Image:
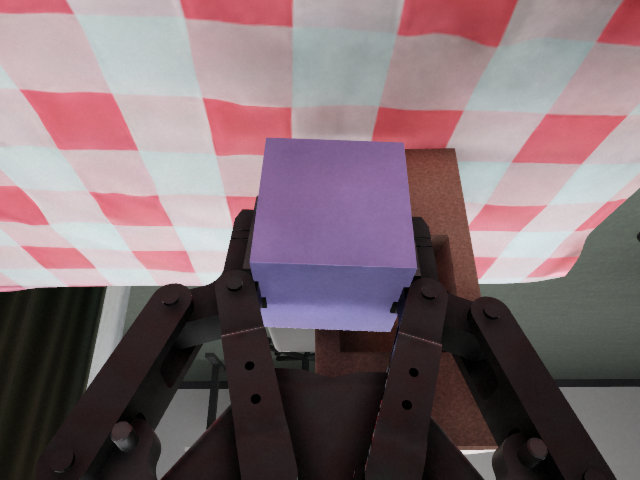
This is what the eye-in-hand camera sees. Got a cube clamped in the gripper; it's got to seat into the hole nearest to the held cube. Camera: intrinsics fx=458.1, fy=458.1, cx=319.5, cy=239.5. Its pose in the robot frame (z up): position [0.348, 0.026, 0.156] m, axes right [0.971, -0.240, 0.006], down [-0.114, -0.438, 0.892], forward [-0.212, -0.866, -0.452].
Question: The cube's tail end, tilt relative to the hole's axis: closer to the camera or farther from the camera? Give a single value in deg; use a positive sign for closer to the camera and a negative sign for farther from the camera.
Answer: -6
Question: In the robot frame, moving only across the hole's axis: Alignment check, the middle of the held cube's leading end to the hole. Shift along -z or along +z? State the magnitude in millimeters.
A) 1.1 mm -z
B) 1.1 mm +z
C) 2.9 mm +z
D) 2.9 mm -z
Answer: C
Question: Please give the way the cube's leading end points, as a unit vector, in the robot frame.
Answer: [-0.27, -0.96, 0.11]
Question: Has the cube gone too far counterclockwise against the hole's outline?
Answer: No
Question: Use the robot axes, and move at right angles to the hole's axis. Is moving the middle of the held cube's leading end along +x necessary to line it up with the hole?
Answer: Yes
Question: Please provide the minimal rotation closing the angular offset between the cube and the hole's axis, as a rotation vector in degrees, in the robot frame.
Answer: [6, -2, 1]
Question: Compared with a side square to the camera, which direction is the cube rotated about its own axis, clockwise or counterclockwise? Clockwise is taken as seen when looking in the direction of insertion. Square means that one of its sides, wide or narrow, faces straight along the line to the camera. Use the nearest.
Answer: Counterclockwise
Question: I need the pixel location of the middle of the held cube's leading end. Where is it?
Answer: (327, 271)
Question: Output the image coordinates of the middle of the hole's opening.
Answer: (397, 290)
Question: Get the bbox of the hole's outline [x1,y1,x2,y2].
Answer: [336, 234, 466, 352]
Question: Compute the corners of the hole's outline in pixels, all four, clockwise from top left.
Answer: (336, 234), (448, 234), (466, 352), (339, 352)
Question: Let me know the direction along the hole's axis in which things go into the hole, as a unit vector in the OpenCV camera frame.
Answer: [-0.01, 0.45, 0.89]
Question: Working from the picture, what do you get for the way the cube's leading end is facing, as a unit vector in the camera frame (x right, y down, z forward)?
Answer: [-0.03, 0.55, 0.84]
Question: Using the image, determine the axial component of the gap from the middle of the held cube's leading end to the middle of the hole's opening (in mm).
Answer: 14.6
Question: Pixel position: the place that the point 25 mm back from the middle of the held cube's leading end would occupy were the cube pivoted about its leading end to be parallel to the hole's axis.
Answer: (329, 245)
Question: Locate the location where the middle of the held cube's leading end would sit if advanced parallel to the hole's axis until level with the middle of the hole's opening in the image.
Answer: (326, 284)
